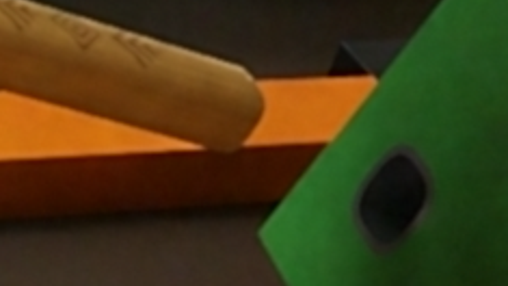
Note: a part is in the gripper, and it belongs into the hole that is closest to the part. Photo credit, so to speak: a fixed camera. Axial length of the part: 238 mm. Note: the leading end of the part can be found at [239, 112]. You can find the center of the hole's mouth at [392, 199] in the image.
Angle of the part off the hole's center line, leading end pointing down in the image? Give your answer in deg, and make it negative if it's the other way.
-3

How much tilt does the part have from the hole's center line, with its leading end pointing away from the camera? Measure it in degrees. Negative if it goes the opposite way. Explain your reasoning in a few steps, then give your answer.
If it were straight, the part would be seen about 52° from end-on
It's seen about 46° from end-on
Its tail end leans 52 - 46 = 6° towards the camera, so its leading end points away from the camera
=> 6

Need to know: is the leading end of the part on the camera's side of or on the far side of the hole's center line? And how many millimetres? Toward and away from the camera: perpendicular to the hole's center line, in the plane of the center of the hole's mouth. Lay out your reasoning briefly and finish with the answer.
Leading end at [239, 112], hole at [392, 199]
Gap along the axis ≈ 21.5 mm
Pushed straight in, it lands at [412, 178]
Its miss has a component of 11.0 px towards the camera
Scale that way ≈ 7.27 px/mm
Offset = 11.0 / 7.27 = 1.5 mm
=> Camera's side, 1.5 mm

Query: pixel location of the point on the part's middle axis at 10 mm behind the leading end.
[157, 88]

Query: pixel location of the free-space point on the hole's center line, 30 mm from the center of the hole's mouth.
[146, 107]

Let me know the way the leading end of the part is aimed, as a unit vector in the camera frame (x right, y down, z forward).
[0.79, 0.17, 0.59]

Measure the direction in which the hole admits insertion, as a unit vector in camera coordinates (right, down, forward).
[0.82, 0.25, 0.51]

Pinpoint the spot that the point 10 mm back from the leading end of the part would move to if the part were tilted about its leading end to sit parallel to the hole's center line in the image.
[152, 79]
